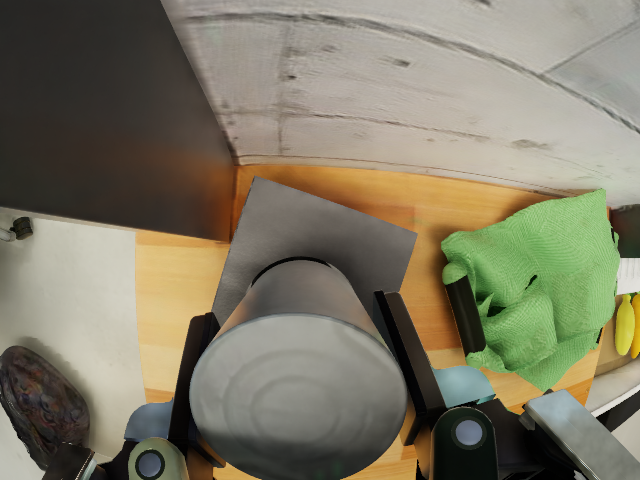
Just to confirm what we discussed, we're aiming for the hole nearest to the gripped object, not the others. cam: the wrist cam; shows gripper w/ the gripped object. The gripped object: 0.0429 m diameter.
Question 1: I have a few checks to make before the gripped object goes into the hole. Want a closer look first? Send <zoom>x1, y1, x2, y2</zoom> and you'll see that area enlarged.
<zoom>130, 200, 410, 480</zoom>
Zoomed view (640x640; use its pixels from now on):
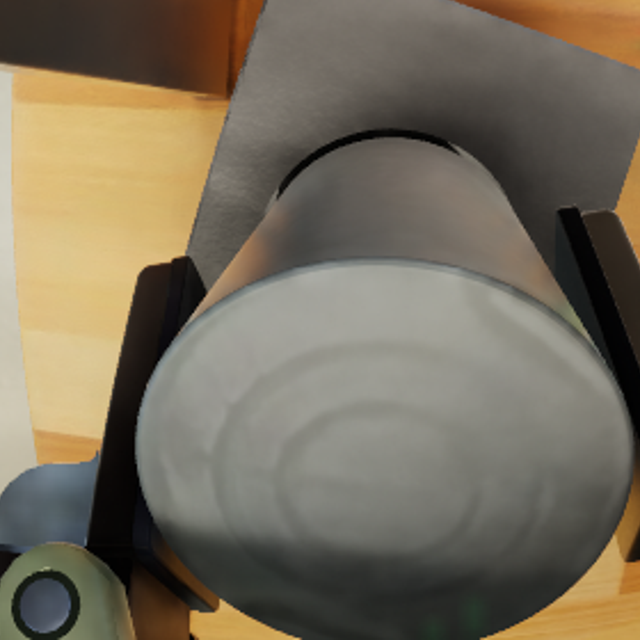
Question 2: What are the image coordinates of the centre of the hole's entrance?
(390, 262)
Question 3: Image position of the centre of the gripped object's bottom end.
(392, 267)
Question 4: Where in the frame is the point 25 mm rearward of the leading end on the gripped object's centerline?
(390, 328)
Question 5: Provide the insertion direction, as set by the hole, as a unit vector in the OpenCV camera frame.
[-0.13, -0.02, 0.99]
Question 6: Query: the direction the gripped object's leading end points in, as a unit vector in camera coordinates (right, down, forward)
[-0.04, -0.08, 1.00]
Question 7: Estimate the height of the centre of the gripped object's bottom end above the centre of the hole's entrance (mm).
3.5
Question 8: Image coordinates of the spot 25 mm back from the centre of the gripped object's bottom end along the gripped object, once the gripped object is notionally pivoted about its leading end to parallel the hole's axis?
(406, 317)
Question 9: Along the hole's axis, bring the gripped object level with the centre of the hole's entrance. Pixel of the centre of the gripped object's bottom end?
(391, 261)
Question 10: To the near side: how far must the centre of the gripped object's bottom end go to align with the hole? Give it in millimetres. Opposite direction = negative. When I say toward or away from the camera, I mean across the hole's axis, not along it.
-0.1
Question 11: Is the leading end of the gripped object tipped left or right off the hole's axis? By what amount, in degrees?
6° right
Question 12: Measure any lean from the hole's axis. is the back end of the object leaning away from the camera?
yes
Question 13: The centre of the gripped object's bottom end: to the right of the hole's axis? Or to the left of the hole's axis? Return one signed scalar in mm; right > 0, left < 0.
0.2
